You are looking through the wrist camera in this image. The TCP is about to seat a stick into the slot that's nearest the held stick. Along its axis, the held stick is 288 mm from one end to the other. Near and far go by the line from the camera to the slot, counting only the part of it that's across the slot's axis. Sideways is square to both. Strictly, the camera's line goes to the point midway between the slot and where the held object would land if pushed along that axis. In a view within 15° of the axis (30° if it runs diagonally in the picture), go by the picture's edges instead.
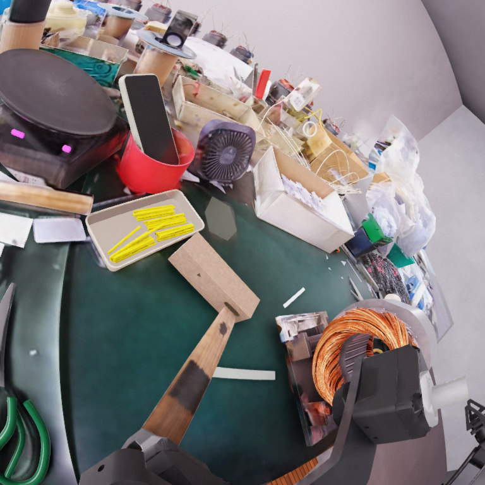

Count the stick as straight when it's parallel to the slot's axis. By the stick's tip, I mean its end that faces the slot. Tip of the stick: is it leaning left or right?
Left.

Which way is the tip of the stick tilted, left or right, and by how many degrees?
Left, 2 degrees

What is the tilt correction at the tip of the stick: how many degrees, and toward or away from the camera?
23° toward the camera

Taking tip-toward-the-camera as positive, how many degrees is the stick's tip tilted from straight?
-23 degrees
